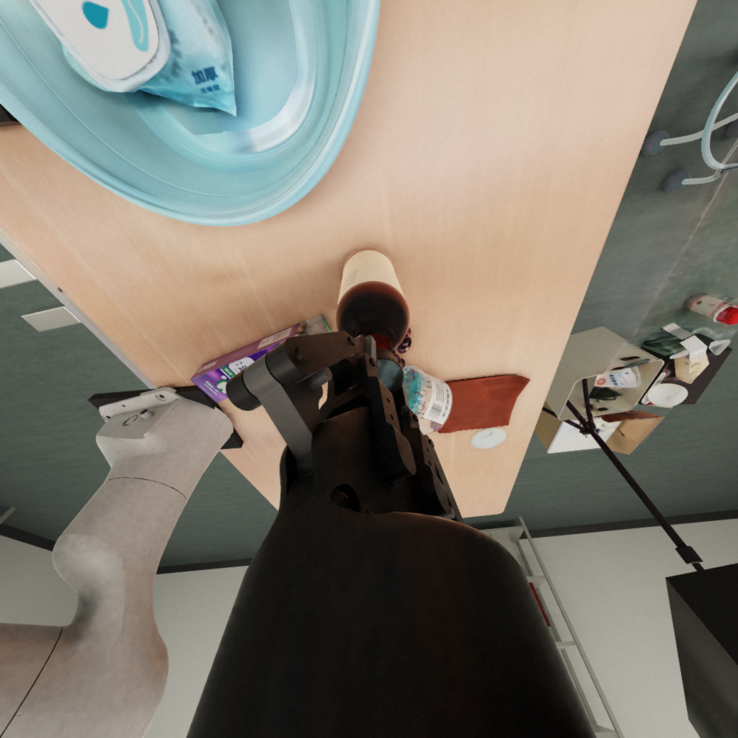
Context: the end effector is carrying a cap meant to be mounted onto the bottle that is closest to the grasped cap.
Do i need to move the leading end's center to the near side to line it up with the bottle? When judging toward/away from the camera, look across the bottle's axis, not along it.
Yes
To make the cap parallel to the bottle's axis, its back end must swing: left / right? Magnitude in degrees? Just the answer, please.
7 deg left
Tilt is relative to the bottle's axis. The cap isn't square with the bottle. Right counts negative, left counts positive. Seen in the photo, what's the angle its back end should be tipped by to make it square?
7°
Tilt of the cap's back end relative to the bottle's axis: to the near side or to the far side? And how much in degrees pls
13 deg to the near side
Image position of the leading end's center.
(376, 368)
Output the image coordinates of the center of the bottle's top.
(374, 343)
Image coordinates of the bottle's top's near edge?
(373, 324)
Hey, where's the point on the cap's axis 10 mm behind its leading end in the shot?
(379, 375)
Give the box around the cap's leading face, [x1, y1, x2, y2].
[355, 348, 398, 387]
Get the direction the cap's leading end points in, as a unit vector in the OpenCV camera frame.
[-0.13, -0.42, 0.90]
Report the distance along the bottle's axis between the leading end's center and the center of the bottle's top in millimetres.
24.7 mm
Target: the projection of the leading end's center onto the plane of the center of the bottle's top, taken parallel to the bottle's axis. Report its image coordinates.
(375, 348)
